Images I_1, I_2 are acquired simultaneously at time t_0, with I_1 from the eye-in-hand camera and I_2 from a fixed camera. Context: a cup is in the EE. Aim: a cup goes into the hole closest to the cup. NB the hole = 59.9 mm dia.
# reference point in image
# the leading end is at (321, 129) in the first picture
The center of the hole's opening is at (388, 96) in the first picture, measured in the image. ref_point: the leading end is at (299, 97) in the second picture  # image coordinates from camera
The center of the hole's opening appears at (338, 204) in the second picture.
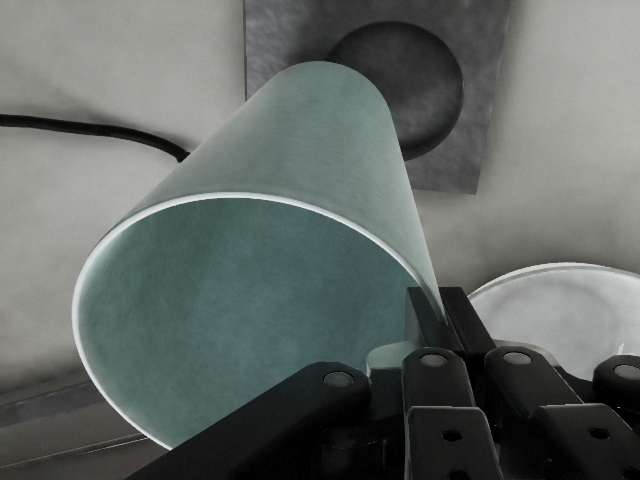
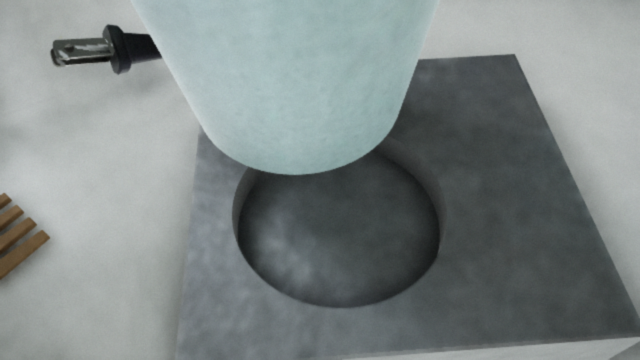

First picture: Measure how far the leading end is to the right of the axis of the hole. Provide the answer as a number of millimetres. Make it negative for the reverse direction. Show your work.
Leading end at (321, 129), hole at (388, 96)
Gap along the axis ≈ 18.1 mm
Pushed straight in, it lands at (326, 112)
Its miss has a component of 57.2 px to the left
Scale that way ≈ 2.43 px/mm
Offset = 57.2 / 2.43 = 23.5 mm
Answer: -23.5

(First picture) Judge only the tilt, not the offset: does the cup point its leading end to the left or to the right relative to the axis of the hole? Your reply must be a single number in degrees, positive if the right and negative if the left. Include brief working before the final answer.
Leading end at (321, 129)
50 mm back along its center line: (304, 191)
If it were straight, that would be at (303, 189)
The difference has a component of 1.5 px to the right
At about 3.02 px/mm, that's 1.5 / 3.02 = 0.5 mm
Its rear end leans asin(0.5 / 50) = 1° that way, so its leading end points to the left
Answer: -1

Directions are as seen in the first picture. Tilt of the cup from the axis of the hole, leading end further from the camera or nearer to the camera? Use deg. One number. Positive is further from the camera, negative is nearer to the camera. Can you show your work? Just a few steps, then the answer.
Leading end at (321, 129)
50 mm back along its center line: (304, 191)
If it were straight, that would be at (303, 189)
The difference has a component of 1.6 px further from the camera
At about 2.64 px/mm, that's 1.6 / 2.64 = 0.6 mm
Its rear end leans asin(0.6 / 50) = 1° that way, so its leading end points nearer to the camera
Answer: -1

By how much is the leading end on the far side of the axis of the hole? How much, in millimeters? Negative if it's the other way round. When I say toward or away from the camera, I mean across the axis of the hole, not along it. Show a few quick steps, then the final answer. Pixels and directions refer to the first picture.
The first picture: leading end at (321, 129), hole at (388, 96)
The second picture: leading end at (299, 97), hole at (338, 204)
Let g be the gap along the axis, d the offset away from the first picture's camera, and s the offset to the right in the first picture
s ≈ -23.5 mm
In the first picture it looks 15.0 mm out along the axis: 0.35 g + 0.93 d + 0.11 s = 15.0
In the second picture it looks 29.6 mm out along the axis: 0.54 g - 0.84 s = 29.6
Solving: g = 18.3 mm, d = 12.0 mm
Answer: 12.0
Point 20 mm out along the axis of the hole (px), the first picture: (386, 114)
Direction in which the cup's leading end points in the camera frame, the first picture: [0.12, -0.55, 0.83]
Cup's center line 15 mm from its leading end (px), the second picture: (296, 55)
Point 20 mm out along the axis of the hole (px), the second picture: (340, 160)
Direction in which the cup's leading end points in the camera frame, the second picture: [0.02, 0.58, 0.82]
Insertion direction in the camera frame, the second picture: [0.01, 0.58, 0.81]
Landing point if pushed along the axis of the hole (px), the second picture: (302, 139)

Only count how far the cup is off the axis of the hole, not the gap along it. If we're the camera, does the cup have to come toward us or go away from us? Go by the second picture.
toward us
